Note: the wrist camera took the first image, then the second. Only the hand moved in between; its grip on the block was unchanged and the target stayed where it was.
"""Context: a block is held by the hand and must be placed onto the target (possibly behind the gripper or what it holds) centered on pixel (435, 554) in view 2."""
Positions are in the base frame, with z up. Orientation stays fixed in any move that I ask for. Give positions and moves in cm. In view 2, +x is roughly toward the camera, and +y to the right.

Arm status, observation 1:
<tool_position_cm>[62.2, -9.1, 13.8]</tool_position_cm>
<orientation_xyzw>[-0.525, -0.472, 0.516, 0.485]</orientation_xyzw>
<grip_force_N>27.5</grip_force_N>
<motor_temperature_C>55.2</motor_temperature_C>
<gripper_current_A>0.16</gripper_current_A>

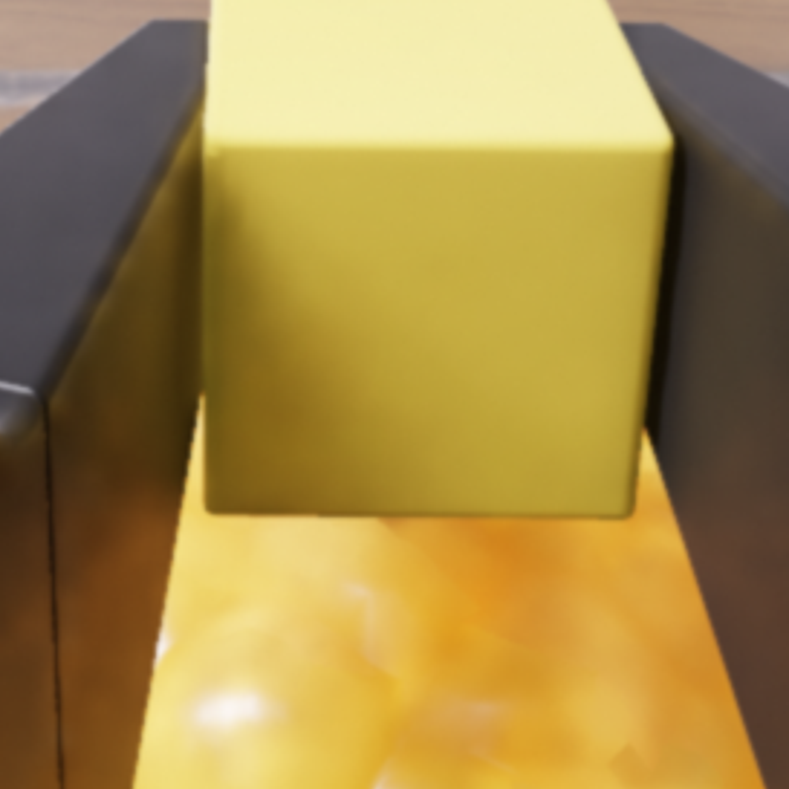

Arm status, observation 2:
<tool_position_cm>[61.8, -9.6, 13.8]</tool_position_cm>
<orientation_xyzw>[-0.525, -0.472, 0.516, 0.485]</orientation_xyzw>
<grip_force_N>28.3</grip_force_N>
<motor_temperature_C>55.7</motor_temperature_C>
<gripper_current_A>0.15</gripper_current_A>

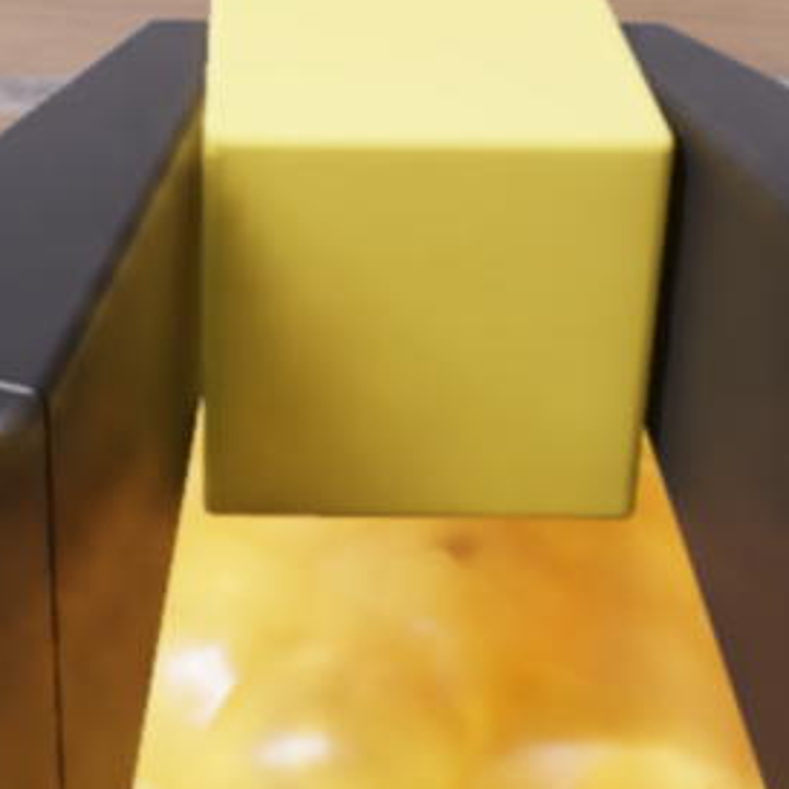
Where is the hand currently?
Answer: [61.8, -9.6, 13.8]
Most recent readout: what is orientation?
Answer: [-0.525, -0.472, 0.516, 0.485]
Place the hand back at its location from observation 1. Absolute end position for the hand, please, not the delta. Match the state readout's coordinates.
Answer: [62.2, -9.1, 13.8]
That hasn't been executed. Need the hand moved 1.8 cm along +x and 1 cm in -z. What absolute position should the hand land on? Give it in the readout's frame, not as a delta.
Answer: [63.6, -9.6, 12.8]
